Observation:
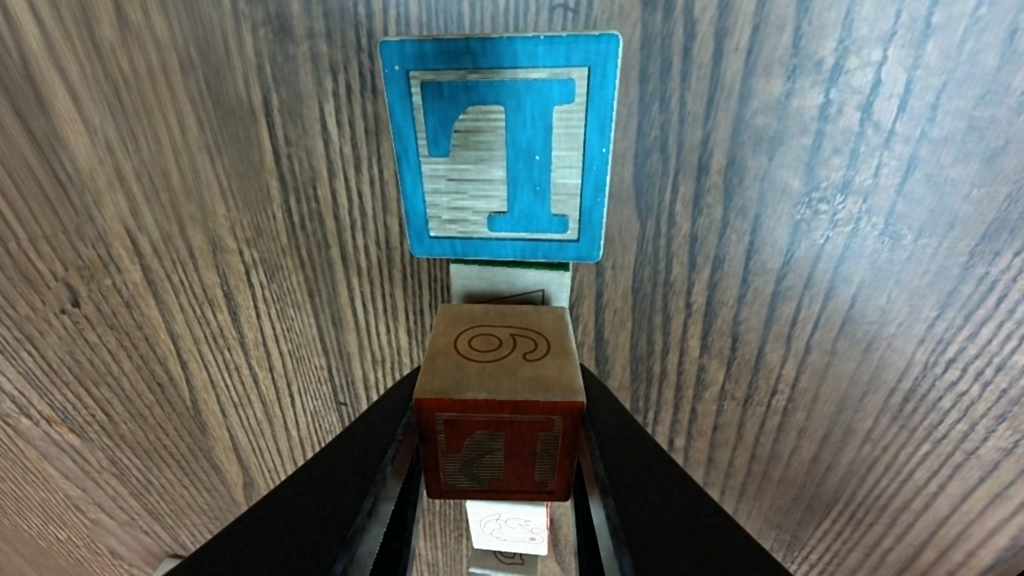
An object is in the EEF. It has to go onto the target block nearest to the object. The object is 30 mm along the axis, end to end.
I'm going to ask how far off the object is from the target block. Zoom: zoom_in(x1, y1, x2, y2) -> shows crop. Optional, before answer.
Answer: zoom_in(340, 210, 680, 550)
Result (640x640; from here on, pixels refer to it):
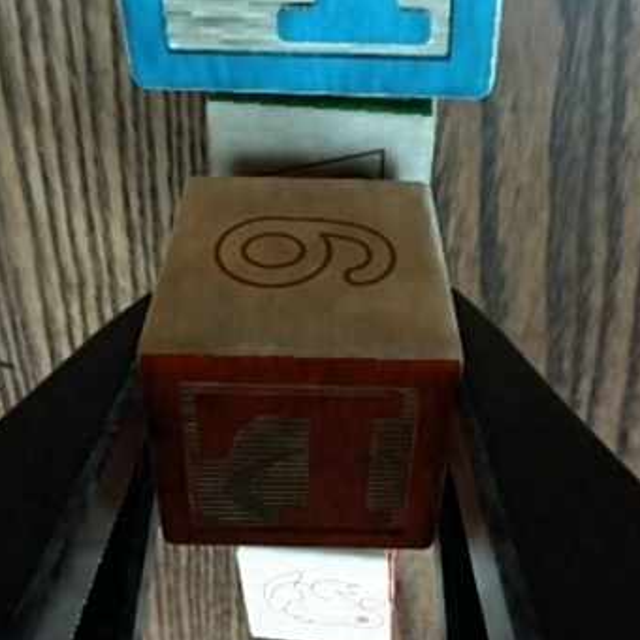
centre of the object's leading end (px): (307, 268)
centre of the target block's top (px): (316, 204)
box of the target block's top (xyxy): [202, 98, 437, 299]
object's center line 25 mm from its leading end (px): (300, 424)
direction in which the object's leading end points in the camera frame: [0.01, -0.51, 0.86]
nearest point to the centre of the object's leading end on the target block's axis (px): (309, 235)
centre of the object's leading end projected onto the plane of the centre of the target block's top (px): (314, 236)

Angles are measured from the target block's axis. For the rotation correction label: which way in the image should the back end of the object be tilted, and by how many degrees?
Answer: Left, 7°

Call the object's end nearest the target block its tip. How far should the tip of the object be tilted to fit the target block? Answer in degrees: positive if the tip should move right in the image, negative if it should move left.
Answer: +7°

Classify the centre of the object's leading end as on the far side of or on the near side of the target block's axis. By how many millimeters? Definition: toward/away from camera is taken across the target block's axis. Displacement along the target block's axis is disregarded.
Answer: far side, 5.4 mm

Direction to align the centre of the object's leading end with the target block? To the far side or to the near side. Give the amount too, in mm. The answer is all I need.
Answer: near side, 5.4 mm

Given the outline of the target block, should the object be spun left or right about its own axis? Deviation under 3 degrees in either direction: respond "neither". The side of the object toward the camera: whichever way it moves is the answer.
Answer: neither

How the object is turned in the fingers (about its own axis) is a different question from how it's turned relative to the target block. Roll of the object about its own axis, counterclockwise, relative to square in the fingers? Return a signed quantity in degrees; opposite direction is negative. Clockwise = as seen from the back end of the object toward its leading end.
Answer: 0
